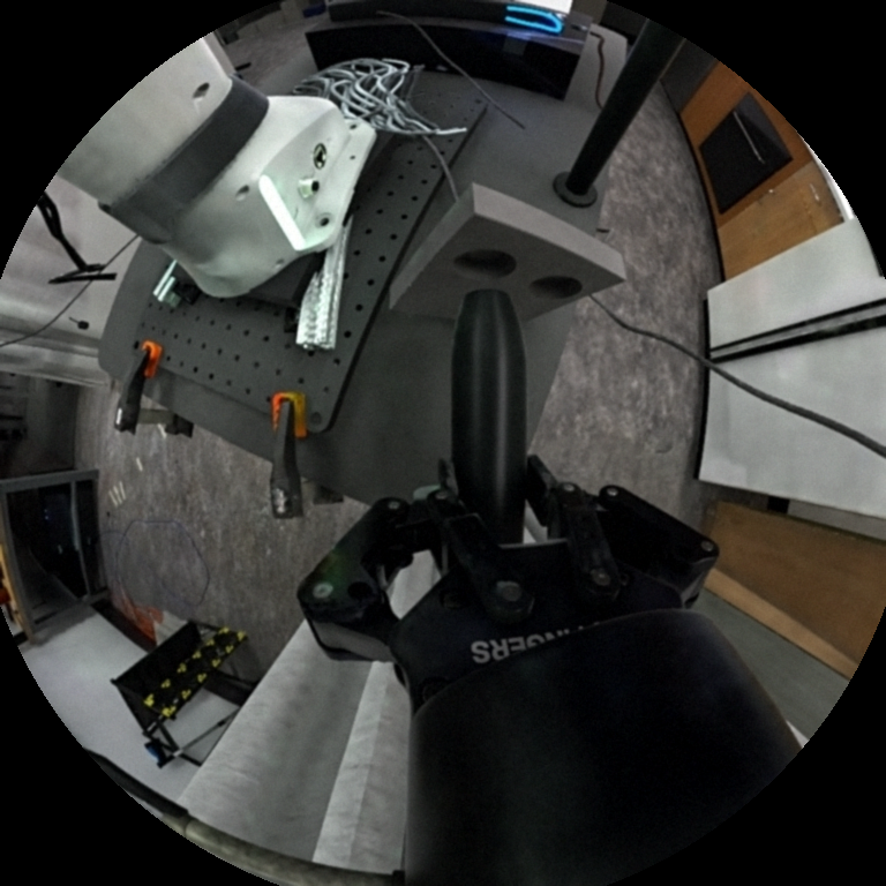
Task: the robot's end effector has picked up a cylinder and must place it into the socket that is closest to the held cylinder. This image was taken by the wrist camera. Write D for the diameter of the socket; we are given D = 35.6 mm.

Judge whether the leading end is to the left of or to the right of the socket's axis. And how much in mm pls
1 mm right

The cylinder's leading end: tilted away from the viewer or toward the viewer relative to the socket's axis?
toward

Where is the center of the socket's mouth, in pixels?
[484, 265]

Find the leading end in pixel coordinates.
[487, 295]

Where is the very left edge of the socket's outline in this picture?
[451, 267]

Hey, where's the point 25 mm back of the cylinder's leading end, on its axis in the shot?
[488, 340]

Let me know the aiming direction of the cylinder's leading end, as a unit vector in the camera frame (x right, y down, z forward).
[-0.01, -1.00, -0.09]

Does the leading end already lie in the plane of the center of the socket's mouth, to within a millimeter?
no

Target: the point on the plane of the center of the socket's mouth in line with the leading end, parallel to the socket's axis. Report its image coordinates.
[485, 263]

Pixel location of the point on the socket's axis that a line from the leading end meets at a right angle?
[486, 297]

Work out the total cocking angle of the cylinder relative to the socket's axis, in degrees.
4
